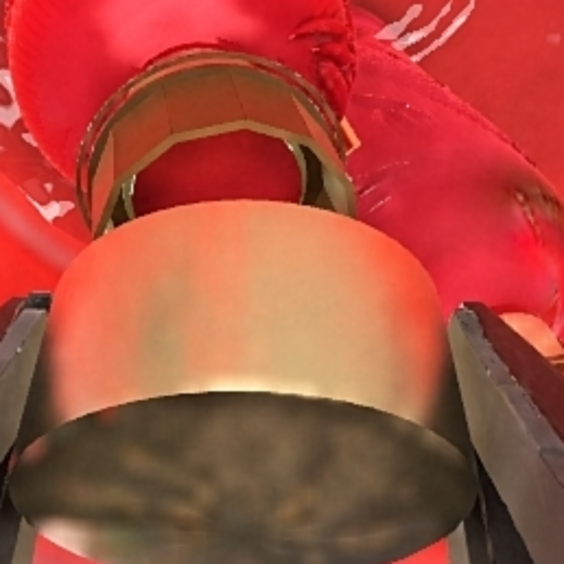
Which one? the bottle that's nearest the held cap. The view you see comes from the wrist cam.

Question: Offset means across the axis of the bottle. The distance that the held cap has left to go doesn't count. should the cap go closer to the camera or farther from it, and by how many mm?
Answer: farther from the camera, 6 mm
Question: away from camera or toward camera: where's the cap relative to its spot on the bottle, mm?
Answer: toward camera, 6 mm
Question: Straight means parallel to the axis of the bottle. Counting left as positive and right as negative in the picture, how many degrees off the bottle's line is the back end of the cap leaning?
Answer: 13°
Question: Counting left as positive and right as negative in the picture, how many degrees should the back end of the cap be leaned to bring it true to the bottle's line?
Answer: -13°
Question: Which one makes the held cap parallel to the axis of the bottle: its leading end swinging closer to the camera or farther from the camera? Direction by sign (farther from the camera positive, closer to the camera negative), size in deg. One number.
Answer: 15
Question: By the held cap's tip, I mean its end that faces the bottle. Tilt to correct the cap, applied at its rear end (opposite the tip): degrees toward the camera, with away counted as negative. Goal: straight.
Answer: 15°
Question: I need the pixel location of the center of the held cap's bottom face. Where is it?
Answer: x=247, y=324
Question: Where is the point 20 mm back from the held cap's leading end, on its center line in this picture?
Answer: x=244, y=488
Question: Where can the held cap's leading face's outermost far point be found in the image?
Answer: x=279, y=414
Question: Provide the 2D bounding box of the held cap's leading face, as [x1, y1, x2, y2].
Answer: [54, 197, 440, 415]
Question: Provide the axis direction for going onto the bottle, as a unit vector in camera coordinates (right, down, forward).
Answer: [-0.18, -0.44, 0.88]
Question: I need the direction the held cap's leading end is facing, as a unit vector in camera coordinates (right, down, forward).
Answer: [0.00, -0.68, 0.73]
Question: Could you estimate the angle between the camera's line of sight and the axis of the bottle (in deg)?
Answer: 36°
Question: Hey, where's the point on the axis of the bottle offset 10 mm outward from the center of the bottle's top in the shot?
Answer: x=241, y=281
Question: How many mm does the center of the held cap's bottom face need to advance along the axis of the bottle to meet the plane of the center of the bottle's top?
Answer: 25 mm
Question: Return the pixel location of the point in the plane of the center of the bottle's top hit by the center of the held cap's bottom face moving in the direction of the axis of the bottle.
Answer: x=220, y=213
